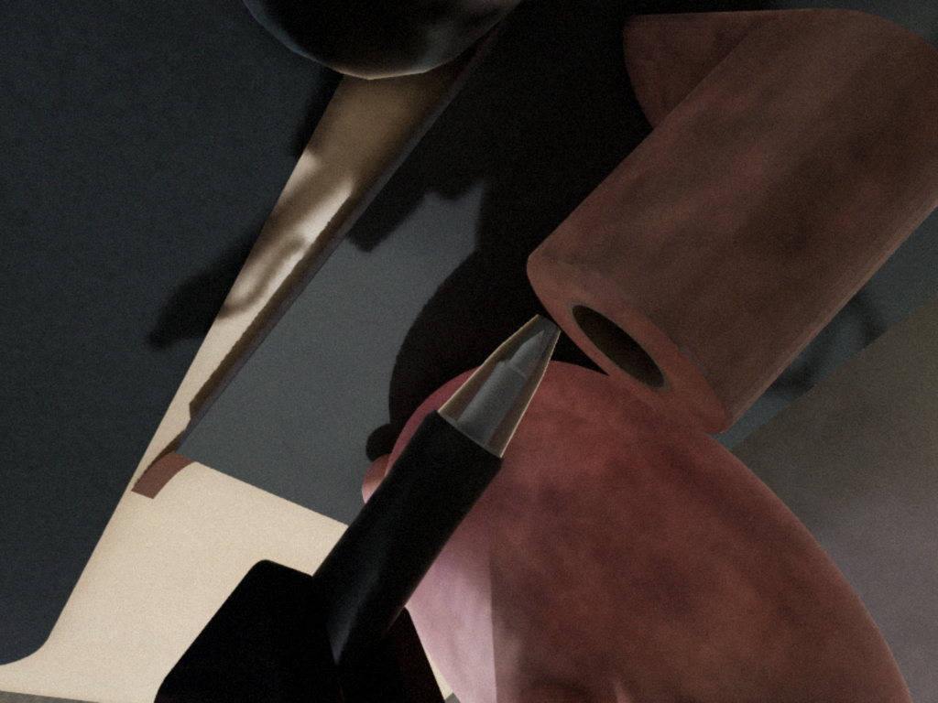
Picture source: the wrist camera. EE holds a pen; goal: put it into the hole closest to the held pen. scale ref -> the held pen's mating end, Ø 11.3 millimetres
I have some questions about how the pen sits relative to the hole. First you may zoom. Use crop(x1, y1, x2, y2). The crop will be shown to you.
crop(300, 153, 850, 703)
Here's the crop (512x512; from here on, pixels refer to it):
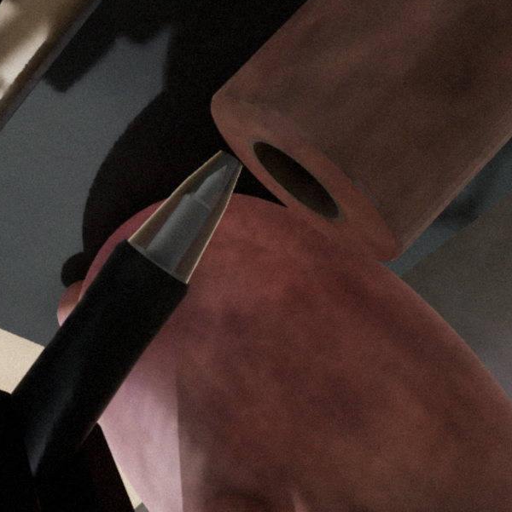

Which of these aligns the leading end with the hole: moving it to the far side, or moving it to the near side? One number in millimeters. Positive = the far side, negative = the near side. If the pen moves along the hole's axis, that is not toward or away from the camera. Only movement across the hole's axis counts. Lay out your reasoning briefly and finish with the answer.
Leading end at (231, 158), hole at (294, 180)
Gap along the axis ≈ 4.9 mm
Pushed straight in, it lands at (256, 132)
Its miss has a component of 9.5 px to the near side
Scale that way ≈ 1.95 px/mm
Offset = 9.5 / 1.95 = 4.9 mm
=> 4.9

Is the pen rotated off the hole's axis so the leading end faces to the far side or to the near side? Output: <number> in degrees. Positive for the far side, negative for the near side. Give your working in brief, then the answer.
If it were straight, the pen would be seen about 78° from end-on
It's seen about 79° from end-on
Its tail end leans 79 - 78 = 1° to the far side, so its leading end points to the near side
=> -1

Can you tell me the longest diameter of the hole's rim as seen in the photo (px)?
112

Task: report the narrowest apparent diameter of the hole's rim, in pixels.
29

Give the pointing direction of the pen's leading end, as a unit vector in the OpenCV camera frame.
[0.58, -0.81, 0.05]
